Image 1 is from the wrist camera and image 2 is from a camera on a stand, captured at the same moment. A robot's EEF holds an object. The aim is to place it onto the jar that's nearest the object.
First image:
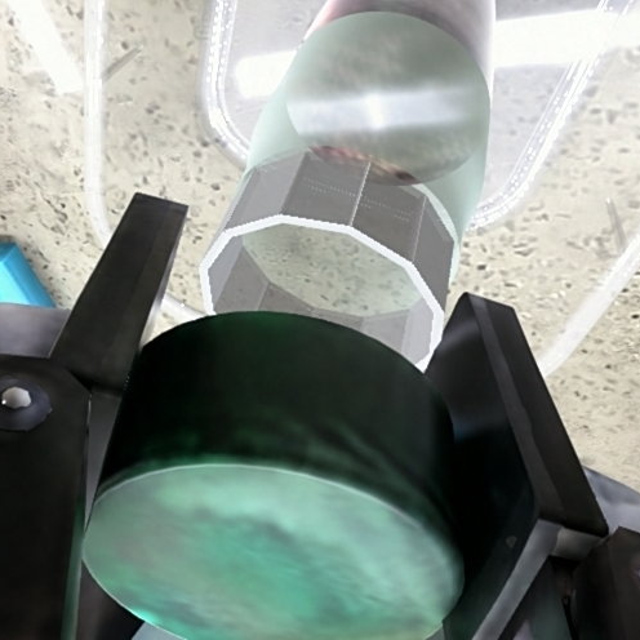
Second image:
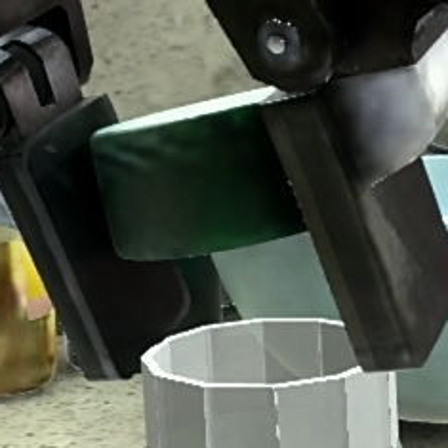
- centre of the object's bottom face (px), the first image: (281, 428)
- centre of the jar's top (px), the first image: (316, 311)
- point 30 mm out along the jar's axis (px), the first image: (251, 517)
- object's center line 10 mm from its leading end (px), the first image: (271, 508)
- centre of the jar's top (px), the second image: (267, 349)
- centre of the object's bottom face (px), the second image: (258, 219)
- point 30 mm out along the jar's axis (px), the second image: (255, 141)
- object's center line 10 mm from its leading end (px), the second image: (242, 151)
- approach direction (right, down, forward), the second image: [0.06, 1.00, 0.07]
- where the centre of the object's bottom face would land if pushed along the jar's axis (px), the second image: (265, 349)
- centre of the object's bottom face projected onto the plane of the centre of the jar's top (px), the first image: (318, 311)

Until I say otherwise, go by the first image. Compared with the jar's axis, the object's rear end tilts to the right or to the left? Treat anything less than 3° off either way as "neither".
right

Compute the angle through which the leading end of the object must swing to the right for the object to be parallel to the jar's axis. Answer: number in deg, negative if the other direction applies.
9

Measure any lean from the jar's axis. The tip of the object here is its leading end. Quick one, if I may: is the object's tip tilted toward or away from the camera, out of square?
Away

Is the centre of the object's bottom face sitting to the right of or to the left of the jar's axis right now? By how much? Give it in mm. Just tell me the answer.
0 mm

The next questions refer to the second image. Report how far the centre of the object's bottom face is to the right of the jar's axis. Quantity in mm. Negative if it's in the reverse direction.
0
